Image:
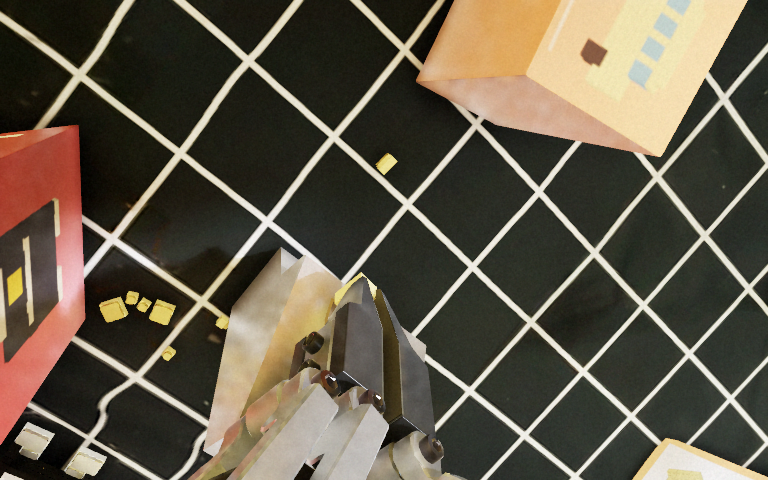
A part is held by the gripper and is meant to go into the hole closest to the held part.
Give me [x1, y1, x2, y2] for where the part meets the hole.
[280, 260, 380, 360]
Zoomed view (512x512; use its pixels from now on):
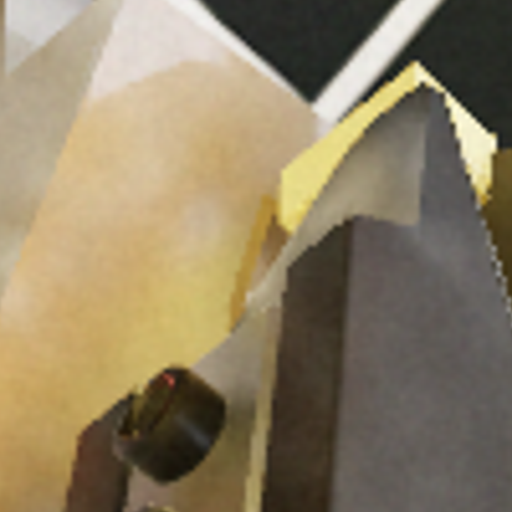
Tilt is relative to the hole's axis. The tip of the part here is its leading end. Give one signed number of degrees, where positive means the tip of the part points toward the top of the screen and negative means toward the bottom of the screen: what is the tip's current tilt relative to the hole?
-3
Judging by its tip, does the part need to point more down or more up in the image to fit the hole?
up
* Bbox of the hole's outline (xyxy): [236, 211, 387, 411]
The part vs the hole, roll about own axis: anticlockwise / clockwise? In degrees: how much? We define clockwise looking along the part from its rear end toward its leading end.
Clockwise, 1 degree
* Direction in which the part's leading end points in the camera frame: [-0.75, 0.61, 0.24]
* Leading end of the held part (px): (322, 240)
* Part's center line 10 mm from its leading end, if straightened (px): (423, 166)
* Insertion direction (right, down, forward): [-0.66, 0.52, 0.54]
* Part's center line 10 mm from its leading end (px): (438, 147)
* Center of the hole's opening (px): (314, 310)
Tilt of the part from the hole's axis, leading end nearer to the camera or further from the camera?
Nearer
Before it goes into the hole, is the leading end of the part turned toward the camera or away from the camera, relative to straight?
toward
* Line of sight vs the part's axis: 68 degrees
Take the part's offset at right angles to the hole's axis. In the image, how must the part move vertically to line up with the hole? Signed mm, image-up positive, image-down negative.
-3.4 mm
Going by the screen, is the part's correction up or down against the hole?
The correction is down on the screen.
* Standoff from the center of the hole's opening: 4.4 mm
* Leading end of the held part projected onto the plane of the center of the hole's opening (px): (279, 270)
